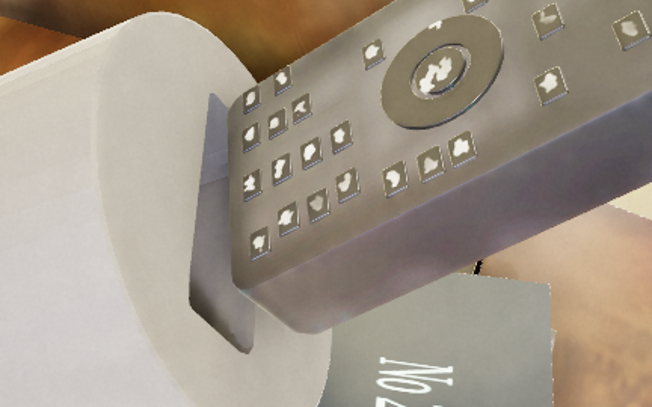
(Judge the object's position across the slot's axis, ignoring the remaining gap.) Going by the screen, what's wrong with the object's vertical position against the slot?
It's low
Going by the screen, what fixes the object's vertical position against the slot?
Bring it higher
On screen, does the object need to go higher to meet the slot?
Yes
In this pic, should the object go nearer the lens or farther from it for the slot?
Nearer
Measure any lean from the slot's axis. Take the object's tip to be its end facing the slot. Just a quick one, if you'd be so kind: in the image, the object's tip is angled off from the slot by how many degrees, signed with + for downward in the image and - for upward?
+10°
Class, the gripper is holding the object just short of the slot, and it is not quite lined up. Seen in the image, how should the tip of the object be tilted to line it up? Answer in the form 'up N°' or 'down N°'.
up 10°
